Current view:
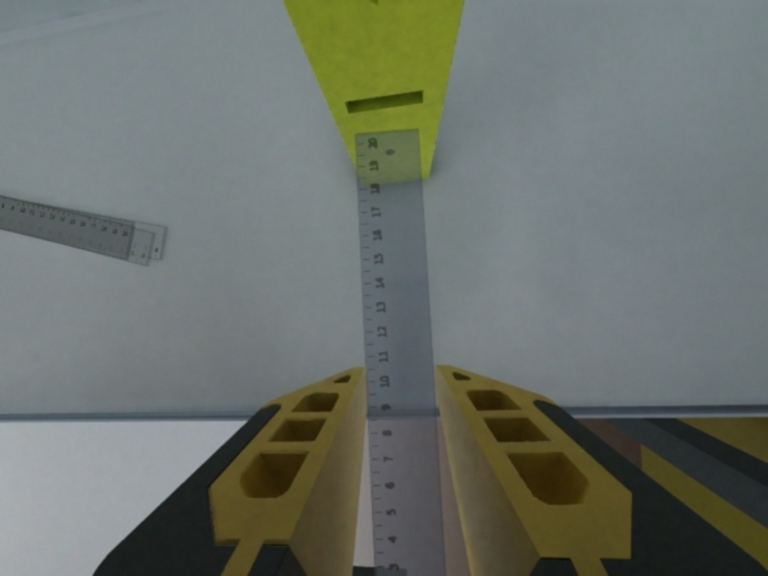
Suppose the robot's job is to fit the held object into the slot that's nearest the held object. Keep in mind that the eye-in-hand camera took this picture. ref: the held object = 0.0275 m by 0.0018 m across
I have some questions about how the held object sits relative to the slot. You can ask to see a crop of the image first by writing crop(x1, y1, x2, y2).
crop(170, 0, 550, 380)
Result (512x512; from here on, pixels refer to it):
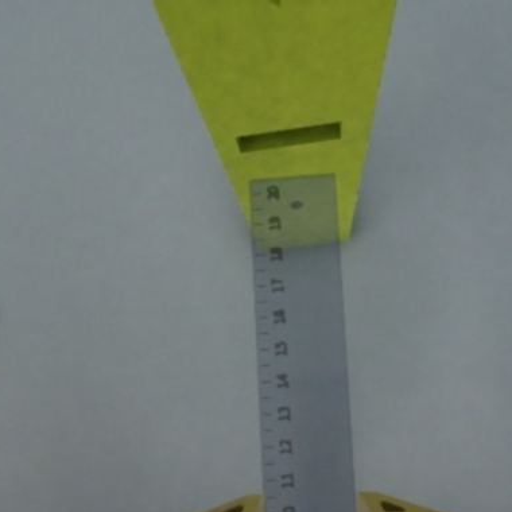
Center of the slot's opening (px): [288, 138]
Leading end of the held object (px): [291, 178]
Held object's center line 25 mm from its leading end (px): [296, 254]
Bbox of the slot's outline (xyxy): [235, 121, 342, 153]
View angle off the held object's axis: 52°
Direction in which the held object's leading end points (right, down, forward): [-0.05, -1.00, 0.06]
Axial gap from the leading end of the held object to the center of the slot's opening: 9.2 mm
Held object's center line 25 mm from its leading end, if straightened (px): [296, 255]
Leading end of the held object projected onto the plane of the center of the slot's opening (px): [290, 149]
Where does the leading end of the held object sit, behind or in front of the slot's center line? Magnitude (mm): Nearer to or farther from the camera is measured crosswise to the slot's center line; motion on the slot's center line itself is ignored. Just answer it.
4.6 mm behind
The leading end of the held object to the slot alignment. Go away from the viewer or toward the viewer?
Toward
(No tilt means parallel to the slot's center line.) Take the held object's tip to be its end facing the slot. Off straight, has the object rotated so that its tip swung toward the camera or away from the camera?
Away from the camera
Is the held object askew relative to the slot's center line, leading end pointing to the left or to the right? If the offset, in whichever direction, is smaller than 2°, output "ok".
ok
